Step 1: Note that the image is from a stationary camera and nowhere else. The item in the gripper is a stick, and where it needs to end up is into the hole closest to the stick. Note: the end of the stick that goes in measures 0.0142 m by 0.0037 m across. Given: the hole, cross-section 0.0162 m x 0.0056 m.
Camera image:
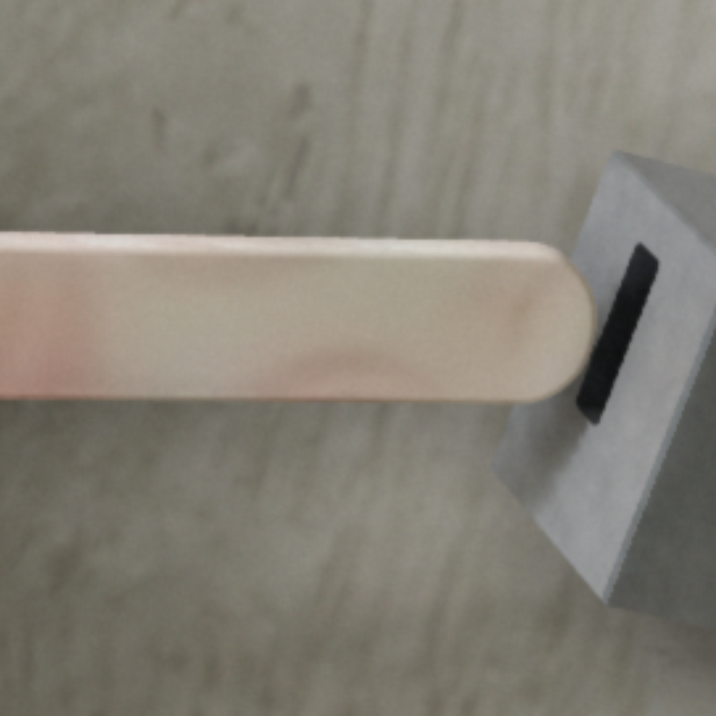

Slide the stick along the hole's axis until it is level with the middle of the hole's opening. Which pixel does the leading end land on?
(618, 330)

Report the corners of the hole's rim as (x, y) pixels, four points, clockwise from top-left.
(638, 239), (661, 262), (596, 429), (574, 404)

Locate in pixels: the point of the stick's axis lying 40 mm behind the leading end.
(146, 318)

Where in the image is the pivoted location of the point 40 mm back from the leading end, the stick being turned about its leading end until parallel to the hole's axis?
(182, 225)

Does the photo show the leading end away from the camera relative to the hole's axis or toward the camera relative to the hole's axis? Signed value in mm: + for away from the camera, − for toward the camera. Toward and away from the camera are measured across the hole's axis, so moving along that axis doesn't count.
-0.1

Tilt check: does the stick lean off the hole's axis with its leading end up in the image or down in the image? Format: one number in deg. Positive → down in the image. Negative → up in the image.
-12

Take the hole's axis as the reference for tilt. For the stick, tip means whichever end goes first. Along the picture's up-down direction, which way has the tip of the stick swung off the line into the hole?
Upward

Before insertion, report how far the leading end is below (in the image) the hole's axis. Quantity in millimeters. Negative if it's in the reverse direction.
-0.4

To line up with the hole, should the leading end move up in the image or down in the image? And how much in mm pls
Down, 0.4 mm

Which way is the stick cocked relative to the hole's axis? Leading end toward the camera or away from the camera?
Toward

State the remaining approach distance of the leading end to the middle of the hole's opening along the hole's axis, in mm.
2.7 mm

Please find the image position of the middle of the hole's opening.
(617, 334)

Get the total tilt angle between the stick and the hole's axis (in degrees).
16°
